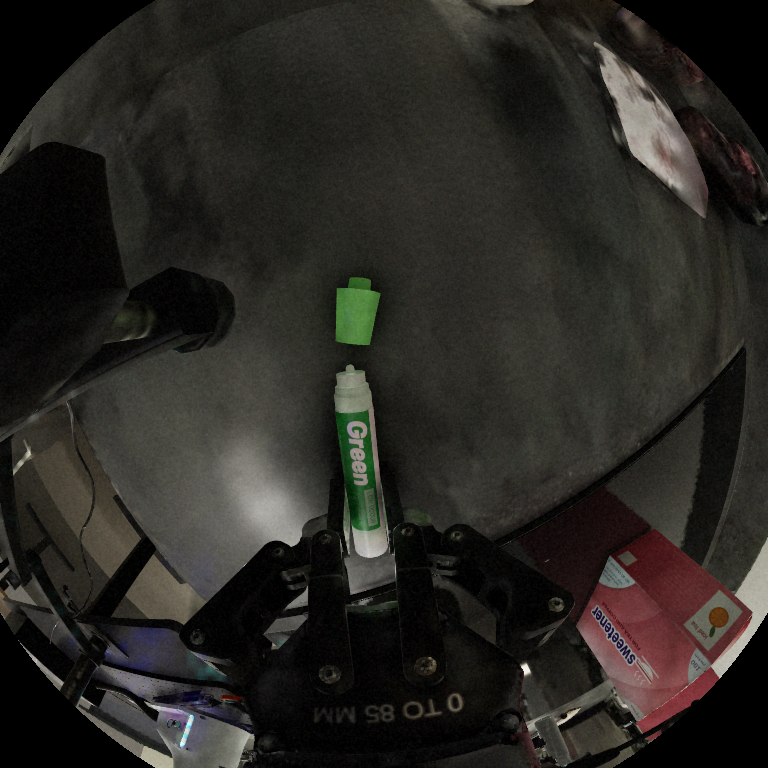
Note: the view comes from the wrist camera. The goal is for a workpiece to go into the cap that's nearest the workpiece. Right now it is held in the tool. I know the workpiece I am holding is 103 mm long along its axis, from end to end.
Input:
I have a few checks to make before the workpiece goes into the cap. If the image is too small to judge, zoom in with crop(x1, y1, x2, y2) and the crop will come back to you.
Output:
crop(250, 300, 420, 470)
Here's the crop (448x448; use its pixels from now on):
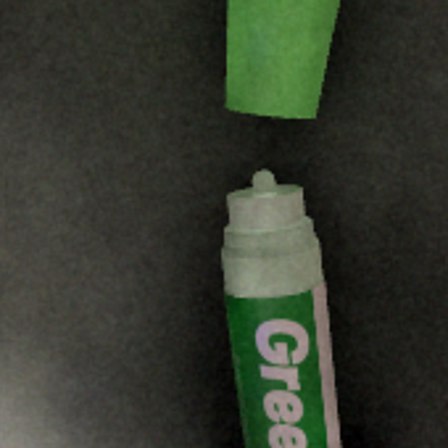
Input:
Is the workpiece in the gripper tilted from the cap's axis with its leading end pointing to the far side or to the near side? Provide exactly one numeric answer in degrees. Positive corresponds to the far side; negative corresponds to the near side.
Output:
2
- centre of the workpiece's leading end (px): (262, 169)
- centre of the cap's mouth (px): (270, 111)
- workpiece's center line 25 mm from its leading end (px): (277, 311)
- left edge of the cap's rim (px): (229, 107)
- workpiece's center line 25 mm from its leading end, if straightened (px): (248, 309)
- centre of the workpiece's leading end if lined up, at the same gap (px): (264, 170)
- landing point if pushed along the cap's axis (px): (269, 111)
